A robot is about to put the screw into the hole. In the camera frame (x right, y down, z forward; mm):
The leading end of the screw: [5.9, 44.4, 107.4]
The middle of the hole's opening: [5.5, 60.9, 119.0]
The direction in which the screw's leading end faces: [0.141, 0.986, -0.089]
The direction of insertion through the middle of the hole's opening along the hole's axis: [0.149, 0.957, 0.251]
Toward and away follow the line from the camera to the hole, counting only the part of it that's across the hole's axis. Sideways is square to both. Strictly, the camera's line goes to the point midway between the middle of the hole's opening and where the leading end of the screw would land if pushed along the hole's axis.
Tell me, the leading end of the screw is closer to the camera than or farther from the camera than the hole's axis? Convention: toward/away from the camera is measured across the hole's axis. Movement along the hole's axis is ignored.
Closer
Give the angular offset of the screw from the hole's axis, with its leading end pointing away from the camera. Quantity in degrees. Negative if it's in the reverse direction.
-20
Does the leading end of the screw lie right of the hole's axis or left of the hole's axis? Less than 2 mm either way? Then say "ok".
Right
